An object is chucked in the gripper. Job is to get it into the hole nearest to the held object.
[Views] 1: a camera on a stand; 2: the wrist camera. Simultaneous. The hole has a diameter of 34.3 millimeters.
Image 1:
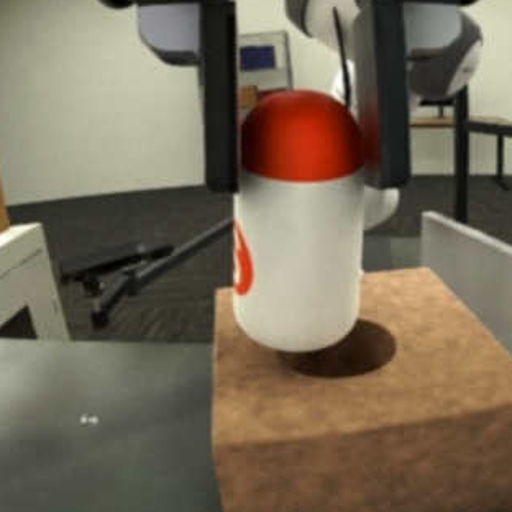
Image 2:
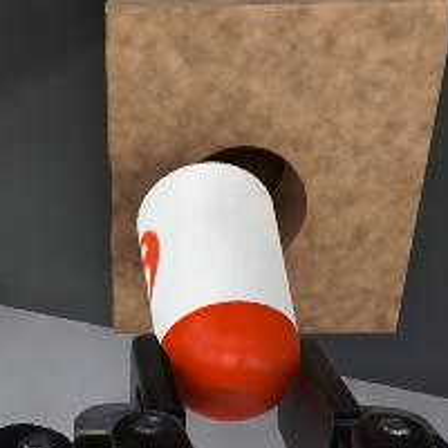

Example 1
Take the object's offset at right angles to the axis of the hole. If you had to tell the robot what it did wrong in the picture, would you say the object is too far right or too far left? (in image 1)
I'd say it's too far left.

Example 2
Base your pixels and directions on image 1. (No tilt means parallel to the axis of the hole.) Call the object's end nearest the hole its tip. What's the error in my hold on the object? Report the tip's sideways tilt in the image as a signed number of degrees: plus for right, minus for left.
-5°

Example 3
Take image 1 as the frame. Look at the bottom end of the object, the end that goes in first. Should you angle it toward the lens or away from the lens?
toward

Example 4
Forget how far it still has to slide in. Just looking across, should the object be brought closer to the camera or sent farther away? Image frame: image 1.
closer

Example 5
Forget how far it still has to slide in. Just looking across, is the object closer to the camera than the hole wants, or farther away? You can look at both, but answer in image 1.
farther away
